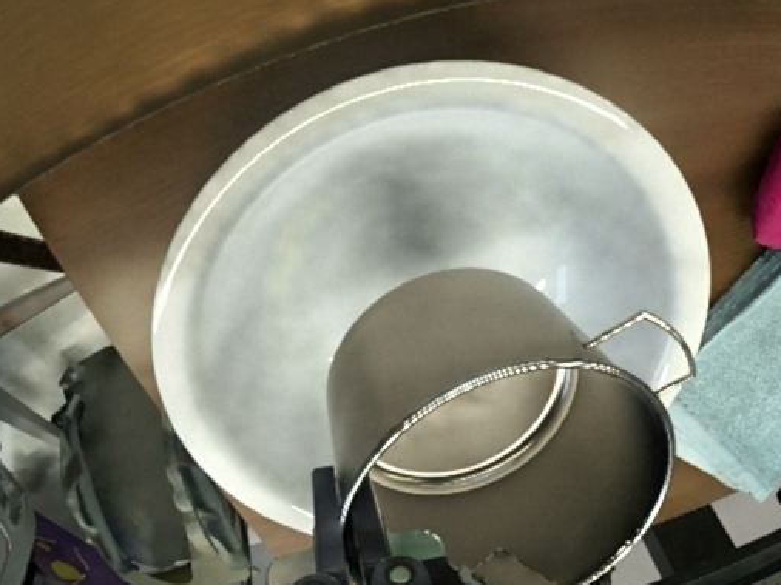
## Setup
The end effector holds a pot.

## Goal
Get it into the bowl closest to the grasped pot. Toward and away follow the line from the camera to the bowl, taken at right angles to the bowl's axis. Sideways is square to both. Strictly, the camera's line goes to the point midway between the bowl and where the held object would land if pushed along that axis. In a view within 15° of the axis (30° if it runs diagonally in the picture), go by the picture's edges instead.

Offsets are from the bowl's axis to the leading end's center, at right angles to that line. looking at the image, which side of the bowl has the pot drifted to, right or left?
left
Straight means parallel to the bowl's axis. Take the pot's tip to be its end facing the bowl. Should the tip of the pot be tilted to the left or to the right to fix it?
The tip should be tilted to the right.
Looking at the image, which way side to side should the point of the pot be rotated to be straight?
Right
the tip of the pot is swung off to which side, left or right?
left
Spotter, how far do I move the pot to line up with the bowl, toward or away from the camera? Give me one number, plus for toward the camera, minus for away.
+2.5 mm
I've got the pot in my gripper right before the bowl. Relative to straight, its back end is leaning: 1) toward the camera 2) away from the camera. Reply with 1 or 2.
1
